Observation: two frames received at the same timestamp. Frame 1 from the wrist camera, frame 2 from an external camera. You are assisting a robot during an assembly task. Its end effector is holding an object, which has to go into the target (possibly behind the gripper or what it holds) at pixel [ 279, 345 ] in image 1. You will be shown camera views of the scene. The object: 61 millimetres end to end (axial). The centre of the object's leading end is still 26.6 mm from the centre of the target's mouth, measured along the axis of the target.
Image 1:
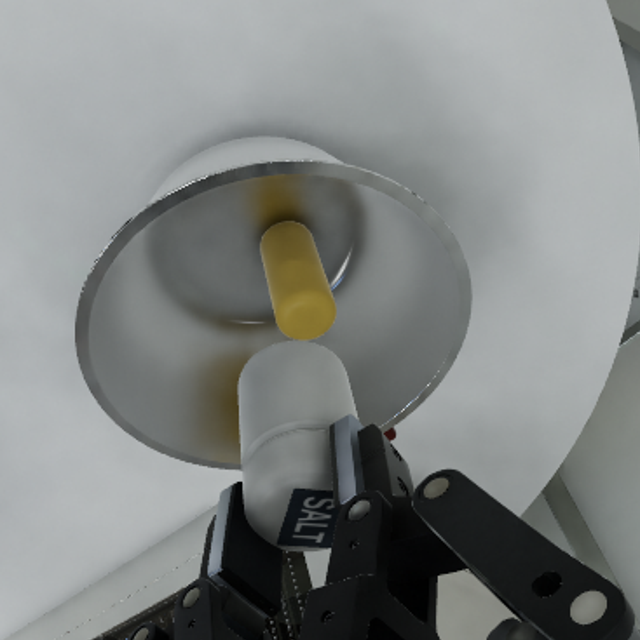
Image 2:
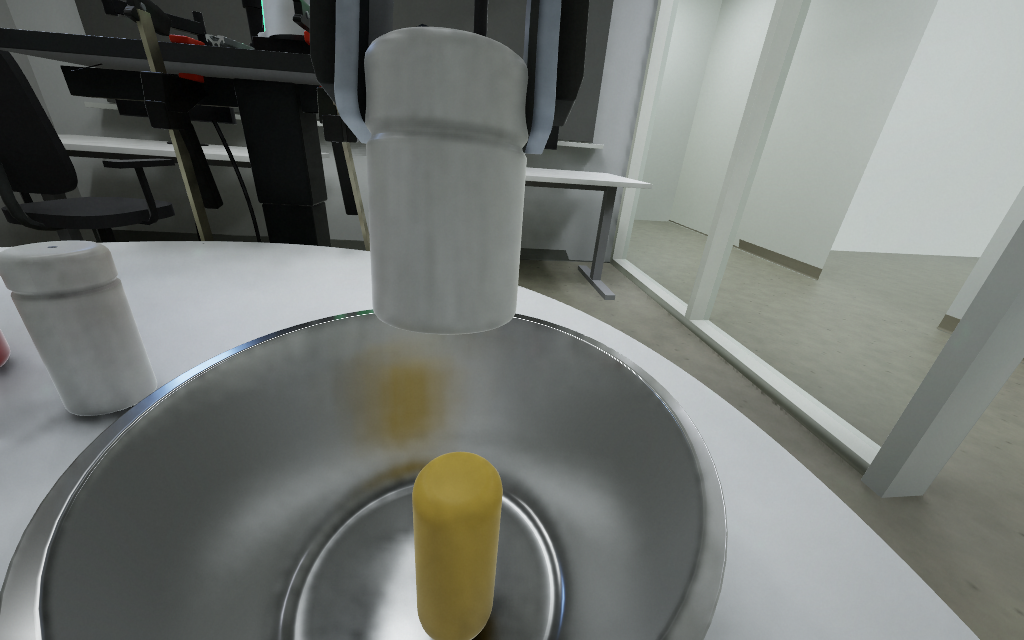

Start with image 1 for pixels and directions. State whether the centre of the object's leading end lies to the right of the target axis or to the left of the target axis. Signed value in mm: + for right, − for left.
1
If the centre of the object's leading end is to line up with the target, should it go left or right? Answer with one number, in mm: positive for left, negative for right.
1
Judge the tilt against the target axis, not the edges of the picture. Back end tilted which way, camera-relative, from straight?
Toward the camera.
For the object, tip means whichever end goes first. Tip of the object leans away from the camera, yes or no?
Yes
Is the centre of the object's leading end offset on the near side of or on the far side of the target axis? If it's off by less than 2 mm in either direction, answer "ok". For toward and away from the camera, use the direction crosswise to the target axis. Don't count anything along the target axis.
Near side
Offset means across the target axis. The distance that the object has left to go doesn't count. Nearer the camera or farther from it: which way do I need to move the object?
Farther from it.
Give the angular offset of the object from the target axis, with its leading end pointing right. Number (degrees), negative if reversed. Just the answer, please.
4
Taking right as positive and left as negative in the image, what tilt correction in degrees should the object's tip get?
-4°
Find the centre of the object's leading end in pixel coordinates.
[292, 381]
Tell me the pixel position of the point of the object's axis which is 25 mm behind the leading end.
[299, 432]
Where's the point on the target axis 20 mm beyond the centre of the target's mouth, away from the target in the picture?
[288, 382]
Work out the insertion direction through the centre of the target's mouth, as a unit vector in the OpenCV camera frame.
[-0.28, -0.62, 0.74]
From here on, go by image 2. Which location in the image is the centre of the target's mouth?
[428, 408]
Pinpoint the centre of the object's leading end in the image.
[446, 315]
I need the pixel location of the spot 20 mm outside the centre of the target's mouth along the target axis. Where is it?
[427, 346]
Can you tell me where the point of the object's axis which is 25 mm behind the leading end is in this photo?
[447, 218]
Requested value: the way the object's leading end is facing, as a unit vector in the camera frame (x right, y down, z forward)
[-0.06, 0.96, 0.28]
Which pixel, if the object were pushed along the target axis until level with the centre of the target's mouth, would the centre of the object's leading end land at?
[446, 397]
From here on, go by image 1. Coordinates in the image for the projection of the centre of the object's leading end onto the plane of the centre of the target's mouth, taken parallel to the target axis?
[280, 330]
